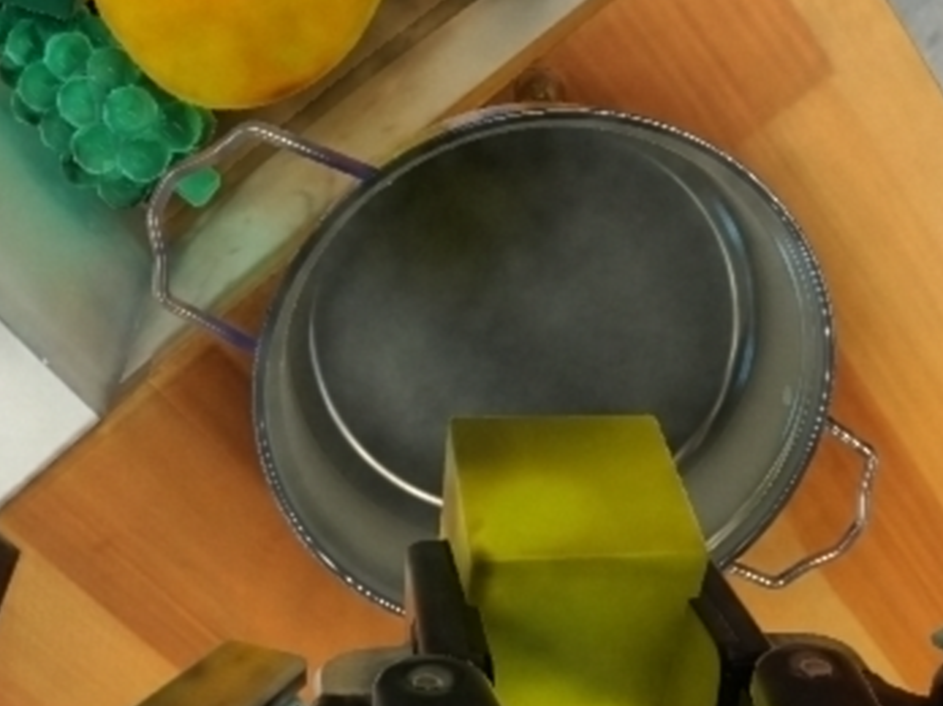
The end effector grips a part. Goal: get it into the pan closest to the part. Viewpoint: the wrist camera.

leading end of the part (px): (541, 503)
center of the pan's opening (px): (555, 403)
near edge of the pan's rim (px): (461, 138)
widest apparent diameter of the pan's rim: 571 px
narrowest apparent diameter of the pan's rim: 502 px
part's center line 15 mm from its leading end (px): (559, 575)
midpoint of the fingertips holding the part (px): (550, 593)
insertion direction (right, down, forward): [-0.07, -0.44, 0.89]
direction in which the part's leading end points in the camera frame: [-0.07, -0.55, 0.83]
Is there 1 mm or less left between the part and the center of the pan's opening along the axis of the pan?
no
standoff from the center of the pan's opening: 34 mm
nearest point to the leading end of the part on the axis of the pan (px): (597, 512)
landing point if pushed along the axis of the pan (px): (507, 394)
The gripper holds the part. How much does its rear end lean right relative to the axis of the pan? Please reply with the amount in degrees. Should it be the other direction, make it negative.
-2
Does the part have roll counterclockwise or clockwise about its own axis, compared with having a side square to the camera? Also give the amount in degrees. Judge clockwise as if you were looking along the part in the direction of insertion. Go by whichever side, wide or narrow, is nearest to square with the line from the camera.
17° clockwise
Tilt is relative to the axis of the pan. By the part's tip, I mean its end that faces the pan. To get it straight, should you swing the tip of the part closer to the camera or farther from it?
farther
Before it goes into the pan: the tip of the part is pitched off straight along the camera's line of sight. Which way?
Toward the lens
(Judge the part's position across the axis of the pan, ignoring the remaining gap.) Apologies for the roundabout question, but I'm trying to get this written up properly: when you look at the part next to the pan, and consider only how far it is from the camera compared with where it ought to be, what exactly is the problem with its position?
It's too close to the camera
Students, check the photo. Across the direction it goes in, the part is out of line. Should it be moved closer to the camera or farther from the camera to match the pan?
Farther
